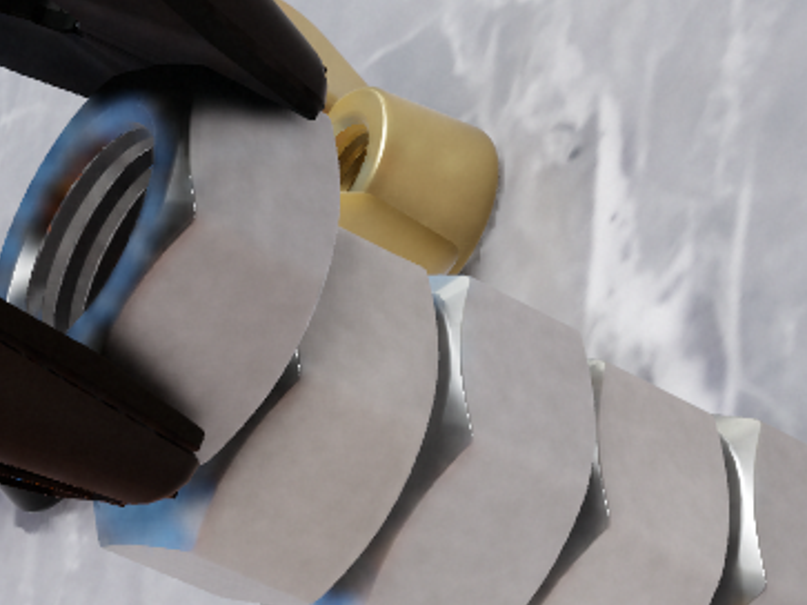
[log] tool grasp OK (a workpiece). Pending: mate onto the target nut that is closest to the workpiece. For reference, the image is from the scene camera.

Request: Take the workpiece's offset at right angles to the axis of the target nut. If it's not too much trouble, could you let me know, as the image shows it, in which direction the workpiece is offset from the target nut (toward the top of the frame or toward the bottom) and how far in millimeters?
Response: Toward the top of the frame, 5 mm
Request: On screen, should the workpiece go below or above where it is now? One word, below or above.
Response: below
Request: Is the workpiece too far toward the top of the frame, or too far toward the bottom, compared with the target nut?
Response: Too far toward the top
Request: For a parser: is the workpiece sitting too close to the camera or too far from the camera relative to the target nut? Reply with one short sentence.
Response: It is too close to the camera.
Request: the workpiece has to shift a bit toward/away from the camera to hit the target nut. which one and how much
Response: away, 6 mm
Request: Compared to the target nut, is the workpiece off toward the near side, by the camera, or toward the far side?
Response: Toward the near side, 6 mm.
